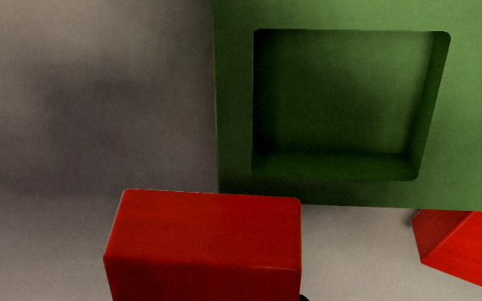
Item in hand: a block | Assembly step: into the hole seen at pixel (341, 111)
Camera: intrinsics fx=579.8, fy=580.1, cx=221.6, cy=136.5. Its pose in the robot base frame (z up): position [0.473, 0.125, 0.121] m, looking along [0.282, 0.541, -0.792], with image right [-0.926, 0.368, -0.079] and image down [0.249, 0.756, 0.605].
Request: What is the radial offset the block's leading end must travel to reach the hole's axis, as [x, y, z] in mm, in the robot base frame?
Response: [-29.4, -11.5, 0.0]
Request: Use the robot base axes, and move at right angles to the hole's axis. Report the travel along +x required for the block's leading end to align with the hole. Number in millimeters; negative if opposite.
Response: -29.4
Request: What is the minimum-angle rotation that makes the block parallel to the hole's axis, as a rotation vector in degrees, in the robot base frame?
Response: [3, -2, 0]
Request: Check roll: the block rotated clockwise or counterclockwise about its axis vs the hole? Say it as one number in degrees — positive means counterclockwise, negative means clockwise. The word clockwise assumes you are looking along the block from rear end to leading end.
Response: 0
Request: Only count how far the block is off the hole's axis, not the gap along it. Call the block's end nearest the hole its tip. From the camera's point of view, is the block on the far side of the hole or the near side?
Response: The far side
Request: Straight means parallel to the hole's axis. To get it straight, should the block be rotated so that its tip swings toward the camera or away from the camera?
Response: Away from the camera
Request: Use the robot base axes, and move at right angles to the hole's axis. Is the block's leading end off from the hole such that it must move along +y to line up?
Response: No
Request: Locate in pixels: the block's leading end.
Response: (213, 248)
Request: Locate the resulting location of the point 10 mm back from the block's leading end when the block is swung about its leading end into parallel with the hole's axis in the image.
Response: (208, 290)
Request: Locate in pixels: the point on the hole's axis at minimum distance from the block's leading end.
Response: (349, 169)
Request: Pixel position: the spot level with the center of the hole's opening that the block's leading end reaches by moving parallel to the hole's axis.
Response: (220, 188)
